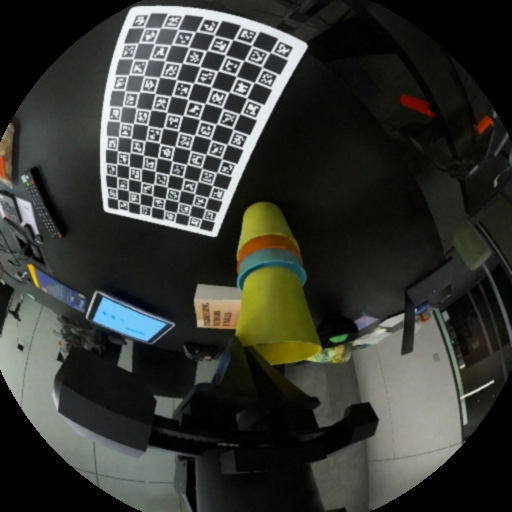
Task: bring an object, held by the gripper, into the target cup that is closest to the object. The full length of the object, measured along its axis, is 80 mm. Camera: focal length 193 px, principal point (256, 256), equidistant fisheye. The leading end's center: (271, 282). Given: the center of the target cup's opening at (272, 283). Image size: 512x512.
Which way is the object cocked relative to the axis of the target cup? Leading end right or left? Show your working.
Leading end at (271, 282)
50 mm back along its center line: (274, 325)
If it were straight, that would be at (277, 325)
The difference has a component of 2.3 px left
At about 1.07 px/mm, that's 2.3 / 1.07 = 2.1 mm
Its rear end leans asin(2.1 / 50) = 2° that way, so its leading end points right
Answer: right

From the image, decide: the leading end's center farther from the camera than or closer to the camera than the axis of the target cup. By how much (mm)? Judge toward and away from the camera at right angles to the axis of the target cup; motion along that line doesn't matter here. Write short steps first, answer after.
Leading end at (271, 282), target cup at (272, 283)
Gap along the axis ≈ 3.2 mm
Pushed straight in, it lands at (271, 279)
Its miss has a component of 3.5 px closer to the camera
Scale that way ≈ 0.49 px/mm
Offset = 3.5 / 0.49 = 7.1 mm
Answer: 7.1 mm closer
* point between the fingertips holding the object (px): (238, 339)
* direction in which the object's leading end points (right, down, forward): [-0.01, -0.72, 0.69]
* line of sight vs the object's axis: 54°
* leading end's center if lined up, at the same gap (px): (272, 285)
